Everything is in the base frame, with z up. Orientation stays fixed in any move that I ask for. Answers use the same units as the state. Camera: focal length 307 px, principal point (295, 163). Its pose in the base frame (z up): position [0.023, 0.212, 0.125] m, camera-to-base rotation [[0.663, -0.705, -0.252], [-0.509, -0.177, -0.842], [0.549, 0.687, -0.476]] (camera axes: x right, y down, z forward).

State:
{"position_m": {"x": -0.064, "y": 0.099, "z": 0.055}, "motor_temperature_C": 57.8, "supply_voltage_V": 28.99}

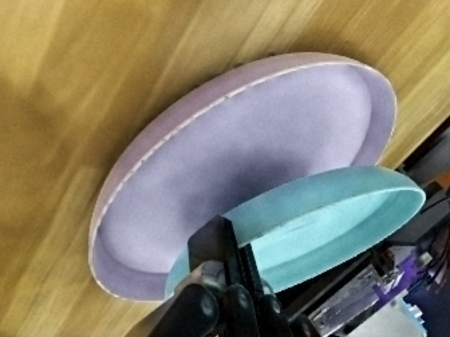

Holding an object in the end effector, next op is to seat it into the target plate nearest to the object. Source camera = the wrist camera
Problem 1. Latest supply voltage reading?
28.99 V
